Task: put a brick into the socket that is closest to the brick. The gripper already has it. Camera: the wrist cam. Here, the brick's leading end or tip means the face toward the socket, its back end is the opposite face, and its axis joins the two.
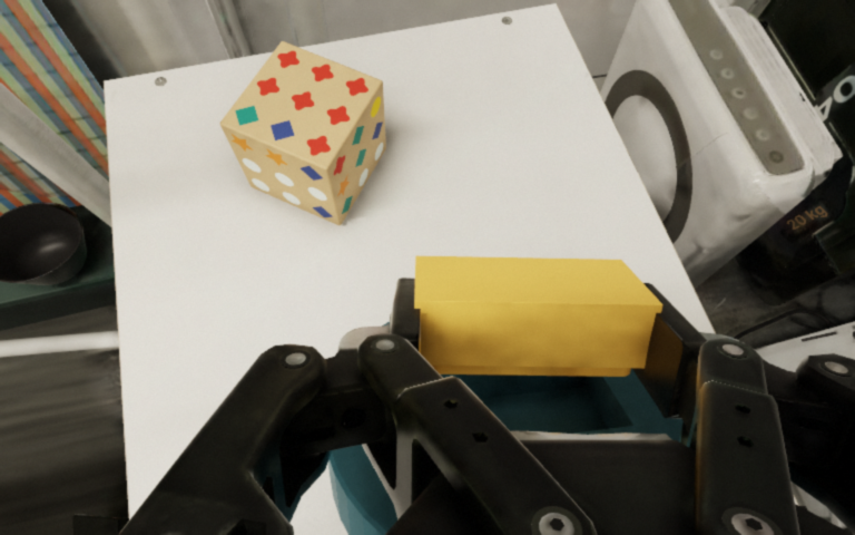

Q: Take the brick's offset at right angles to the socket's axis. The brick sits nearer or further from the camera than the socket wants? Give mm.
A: Nearer, 2.5 mm.
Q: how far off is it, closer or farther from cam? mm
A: closer, 2.5 mm
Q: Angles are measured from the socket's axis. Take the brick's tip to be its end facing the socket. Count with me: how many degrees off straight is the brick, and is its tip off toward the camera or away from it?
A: 8 degrees, toward the camera.
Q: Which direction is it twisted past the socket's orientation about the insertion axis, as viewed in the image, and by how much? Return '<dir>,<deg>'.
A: clockwise,8
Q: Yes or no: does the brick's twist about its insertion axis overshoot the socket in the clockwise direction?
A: Yes
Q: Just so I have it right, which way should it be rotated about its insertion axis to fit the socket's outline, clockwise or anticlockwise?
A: Anticlockwise
